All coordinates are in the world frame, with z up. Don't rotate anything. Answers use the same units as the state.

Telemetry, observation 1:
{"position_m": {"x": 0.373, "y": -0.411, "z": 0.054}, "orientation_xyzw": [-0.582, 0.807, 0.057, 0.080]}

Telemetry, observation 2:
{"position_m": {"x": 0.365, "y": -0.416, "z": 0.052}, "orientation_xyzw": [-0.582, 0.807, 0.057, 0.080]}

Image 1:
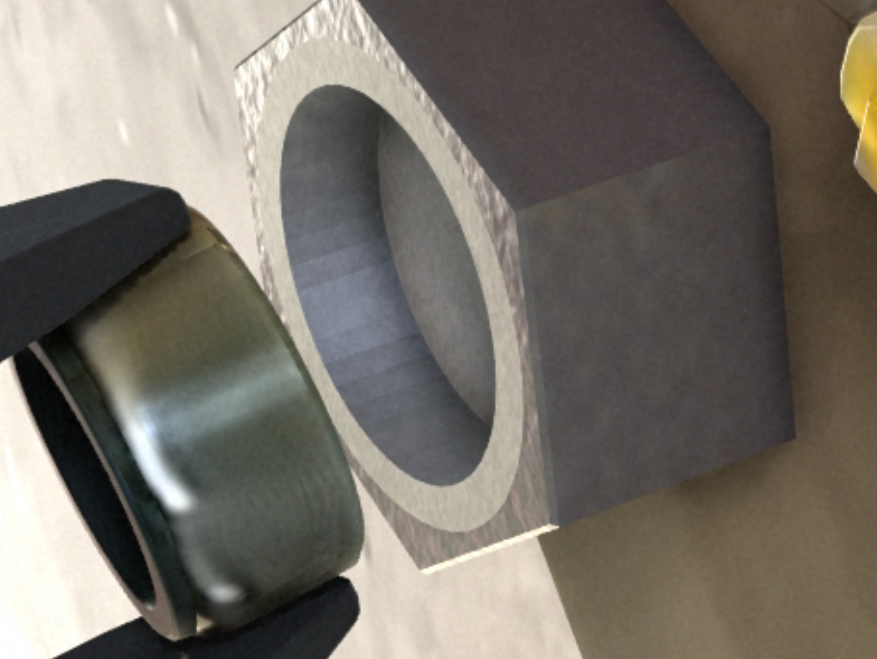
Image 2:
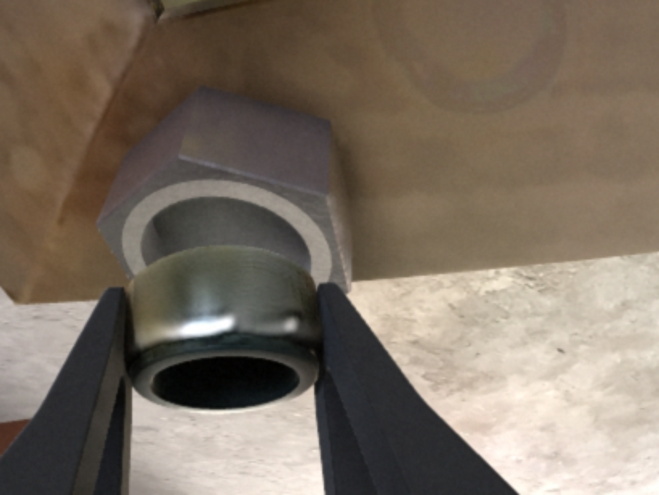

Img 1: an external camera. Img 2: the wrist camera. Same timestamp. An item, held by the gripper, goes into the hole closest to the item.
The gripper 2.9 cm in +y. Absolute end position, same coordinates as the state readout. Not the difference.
{"x": 0.365, "y": -0.387, "z": 0.052}
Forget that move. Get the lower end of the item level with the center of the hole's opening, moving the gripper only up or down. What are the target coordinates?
{"x": 0.365, "y": -0.416, "z": 0.034}
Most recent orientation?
[-0.582, 0.807, 0.057, 0.080]
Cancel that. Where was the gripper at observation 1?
{"x": 0.373, "y": -0.411, "z": 0.054}
